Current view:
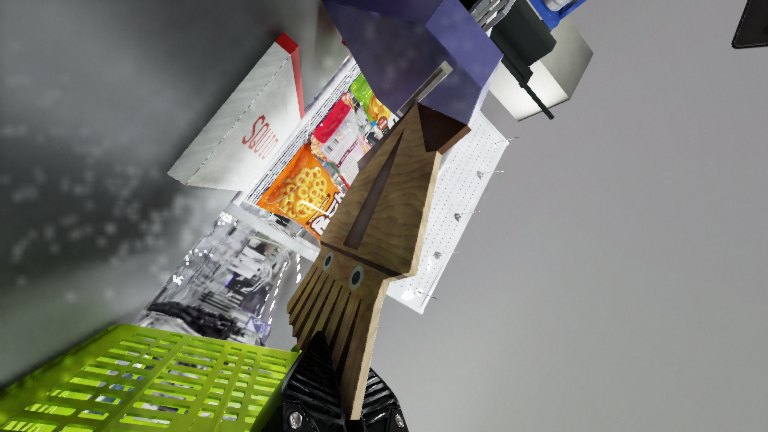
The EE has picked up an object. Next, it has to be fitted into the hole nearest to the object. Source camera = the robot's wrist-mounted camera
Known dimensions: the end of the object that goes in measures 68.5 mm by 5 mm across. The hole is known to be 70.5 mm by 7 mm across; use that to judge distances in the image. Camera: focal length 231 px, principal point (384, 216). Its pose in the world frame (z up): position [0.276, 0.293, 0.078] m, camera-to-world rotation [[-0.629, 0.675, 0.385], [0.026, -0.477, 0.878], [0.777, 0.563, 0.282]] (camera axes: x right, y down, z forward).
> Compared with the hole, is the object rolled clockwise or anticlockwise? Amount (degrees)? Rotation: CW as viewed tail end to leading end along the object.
12 degrees clockwise
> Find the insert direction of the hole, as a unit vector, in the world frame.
[-0.81, 0.58, 0.00]
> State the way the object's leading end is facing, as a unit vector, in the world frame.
[-0.77, 0.62, -0.14]
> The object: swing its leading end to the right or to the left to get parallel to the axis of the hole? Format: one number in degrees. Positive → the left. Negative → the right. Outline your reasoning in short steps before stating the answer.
Leading end at (418, 103)
50 mm back along its center line: (395, 155)
If it were straight, that would be at (386, 151)
The difference has a component of 9.5 px to the right
At about 1.32 px/mm, that's 9.5 / 1.32 = 7.2 mm
Its tail end leans asin(7.2 / 50) = 8° that way, so its leading end points to the left
=> -8
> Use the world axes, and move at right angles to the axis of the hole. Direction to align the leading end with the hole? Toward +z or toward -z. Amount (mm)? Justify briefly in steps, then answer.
Move to the right ≈ -3.7 mm, along [-0.08, -0.11, 0.99]
Move away from the viewer ≈ 7.5 mm, along [0.58, 0.80, 0.13]
z: -3.7 × 0.99 + 7.5 × 0.13 = -2.7 mm
=> 2.7 mm -z
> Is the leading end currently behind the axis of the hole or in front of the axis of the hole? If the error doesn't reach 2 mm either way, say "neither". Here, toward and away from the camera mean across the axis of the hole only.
In front
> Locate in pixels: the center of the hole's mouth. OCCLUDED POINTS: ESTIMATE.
(419, 95)
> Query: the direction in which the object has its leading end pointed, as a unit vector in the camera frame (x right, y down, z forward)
[0.39, -0.89, 0.21]
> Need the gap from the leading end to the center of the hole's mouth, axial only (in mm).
12.5
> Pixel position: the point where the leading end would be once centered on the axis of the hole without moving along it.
(411, 105)
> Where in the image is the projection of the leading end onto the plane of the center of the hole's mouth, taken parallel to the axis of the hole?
(426, 92)
